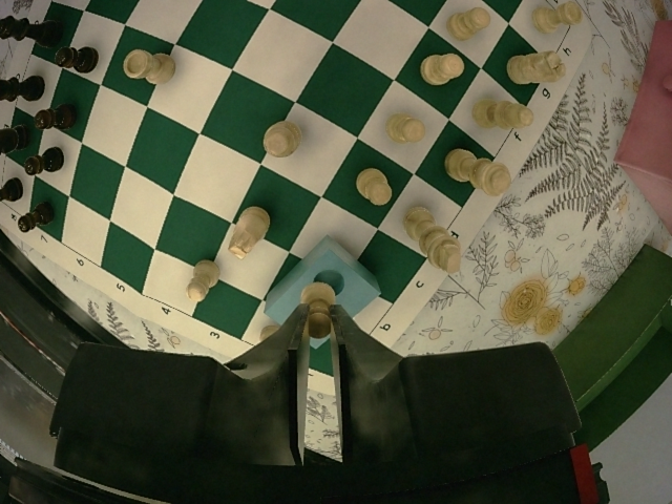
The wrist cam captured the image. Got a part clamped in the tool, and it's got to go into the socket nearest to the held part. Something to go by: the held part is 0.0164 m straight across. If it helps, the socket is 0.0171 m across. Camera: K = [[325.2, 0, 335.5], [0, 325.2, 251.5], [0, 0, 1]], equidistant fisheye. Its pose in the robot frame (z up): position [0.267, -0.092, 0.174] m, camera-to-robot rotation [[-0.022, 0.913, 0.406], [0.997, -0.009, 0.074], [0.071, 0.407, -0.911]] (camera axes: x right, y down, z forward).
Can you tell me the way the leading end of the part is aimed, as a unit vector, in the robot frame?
[0.01, 0.02, -1.00]

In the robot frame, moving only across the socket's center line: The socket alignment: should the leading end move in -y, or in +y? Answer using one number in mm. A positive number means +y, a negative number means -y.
6.1

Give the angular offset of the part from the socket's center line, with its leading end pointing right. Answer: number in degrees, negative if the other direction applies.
0.9

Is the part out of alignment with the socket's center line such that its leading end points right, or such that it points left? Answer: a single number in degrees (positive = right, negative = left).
0.9

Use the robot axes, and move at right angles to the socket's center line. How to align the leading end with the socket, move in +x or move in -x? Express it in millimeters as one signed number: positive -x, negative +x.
-3.0

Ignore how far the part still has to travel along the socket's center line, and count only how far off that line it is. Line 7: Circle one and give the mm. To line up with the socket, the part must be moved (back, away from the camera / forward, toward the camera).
Back, away from the camera, 3.5 mm

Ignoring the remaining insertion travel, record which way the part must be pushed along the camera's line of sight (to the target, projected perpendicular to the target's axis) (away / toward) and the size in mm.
Away, 3.5 mm
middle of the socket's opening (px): x=328, y=284
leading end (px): x=318, y=296
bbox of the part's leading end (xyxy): [300, 281, 335, 311]
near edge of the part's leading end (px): x=316, y=281
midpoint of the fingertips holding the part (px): x=317, y=300
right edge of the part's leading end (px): x=335, y=295
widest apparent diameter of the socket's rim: 32 px
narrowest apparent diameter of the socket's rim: 28 px
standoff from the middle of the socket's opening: 17.7 mm
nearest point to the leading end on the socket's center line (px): x=330, y=301
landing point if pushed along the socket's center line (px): x=317, y=279
